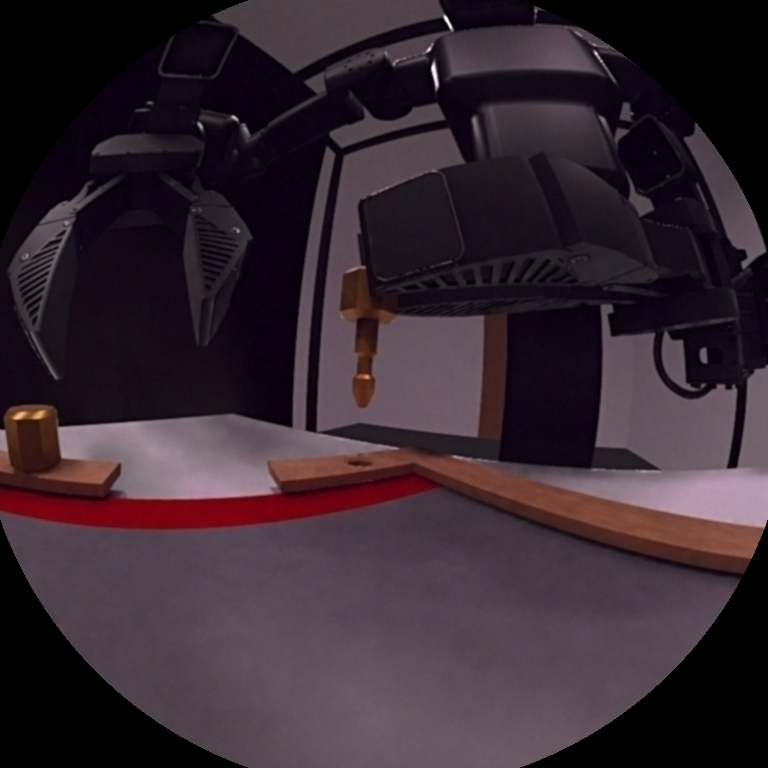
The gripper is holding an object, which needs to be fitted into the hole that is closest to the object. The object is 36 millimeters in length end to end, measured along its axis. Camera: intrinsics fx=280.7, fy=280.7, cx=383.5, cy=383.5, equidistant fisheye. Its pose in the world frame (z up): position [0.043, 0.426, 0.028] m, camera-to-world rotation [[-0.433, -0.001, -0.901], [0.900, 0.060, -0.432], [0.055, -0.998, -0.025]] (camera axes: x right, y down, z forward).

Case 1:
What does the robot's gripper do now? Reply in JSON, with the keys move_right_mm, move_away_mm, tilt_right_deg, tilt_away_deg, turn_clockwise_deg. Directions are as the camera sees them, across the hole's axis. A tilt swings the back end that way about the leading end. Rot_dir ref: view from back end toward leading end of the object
{"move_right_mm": 0.1, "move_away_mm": 0.0, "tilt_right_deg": 0, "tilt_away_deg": -1, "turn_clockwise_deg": 0}
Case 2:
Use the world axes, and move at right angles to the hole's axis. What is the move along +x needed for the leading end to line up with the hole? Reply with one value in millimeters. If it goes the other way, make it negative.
0.0
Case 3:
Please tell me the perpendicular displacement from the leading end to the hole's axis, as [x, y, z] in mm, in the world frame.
[0.0, 0.1, 0.0]
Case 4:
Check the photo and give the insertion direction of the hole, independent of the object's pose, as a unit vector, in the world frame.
[0.00, 0.00, -1.00]
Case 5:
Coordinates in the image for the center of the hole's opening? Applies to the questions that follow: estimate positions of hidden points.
[360, 461]
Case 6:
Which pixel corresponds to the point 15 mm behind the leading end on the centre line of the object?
[365, 351]
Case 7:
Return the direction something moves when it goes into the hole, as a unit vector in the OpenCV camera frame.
[-0.05, 1.00, 0.02]
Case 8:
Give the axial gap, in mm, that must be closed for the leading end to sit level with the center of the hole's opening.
14.9 mm
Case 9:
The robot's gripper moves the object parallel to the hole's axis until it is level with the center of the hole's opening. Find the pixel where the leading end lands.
[359, 461]
